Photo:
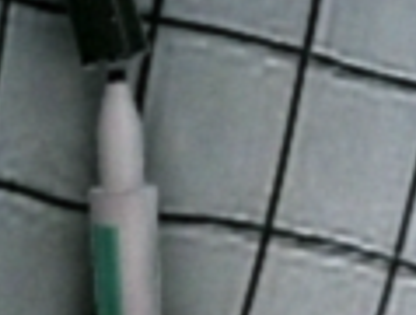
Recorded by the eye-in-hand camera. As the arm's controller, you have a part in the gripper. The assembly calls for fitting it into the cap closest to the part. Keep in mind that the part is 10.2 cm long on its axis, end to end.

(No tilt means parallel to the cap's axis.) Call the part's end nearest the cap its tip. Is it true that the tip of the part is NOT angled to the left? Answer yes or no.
yes
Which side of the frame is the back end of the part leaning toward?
Left
